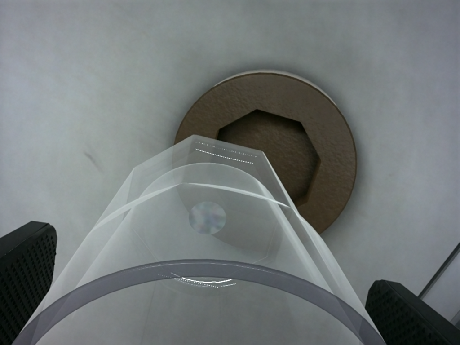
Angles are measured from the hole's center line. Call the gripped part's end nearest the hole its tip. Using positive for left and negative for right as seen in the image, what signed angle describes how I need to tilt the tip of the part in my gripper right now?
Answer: -8°

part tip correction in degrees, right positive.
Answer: 8

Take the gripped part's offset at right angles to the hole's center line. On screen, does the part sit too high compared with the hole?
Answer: Yes

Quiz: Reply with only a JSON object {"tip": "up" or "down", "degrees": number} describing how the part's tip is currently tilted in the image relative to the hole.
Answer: {"tip": "up", "degrees": 8}

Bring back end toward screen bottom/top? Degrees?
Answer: Toward screen top, 8°

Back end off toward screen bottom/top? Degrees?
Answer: Toward screen bottom, 8°

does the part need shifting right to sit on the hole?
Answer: yes
